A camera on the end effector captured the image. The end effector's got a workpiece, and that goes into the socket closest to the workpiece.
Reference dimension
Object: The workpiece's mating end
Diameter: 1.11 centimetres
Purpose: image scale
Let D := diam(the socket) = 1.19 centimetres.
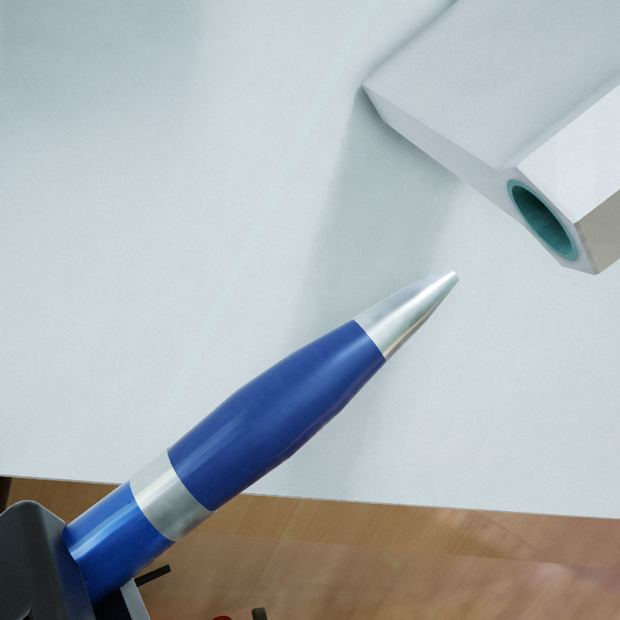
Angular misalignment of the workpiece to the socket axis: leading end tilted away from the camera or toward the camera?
Away

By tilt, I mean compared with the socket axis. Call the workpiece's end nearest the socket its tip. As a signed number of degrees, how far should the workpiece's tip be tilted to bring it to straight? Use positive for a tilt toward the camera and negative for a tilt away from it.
+10°

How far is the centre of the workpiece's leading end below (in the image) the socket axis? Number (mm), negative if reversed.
-2

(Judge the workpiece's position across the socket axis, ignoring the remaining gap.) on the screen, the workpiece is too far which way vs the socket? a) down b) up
b

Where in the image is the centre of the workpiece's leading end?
(453, 274)

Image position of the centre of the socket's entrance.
(541, 220)

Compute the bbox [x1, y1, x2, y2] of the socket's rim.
[512, 185, 572, 254]

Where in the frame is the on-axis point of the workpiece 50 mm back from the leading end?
(163, 502)

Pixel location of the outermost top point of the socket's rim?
(512, 186)

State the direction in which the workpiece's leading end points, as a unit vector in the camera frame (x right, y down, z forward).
[0.79, -0.61, 0.07]

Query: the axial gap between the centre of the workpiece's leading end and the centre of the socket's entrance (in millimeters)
14 mm

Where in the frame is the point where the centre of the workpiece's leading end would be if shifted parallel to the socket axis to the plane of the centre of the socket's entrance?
(533, 211)

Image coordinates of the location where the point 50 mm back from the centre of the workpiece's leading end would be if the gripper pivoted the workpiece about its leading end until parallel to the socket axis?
(179, 485)
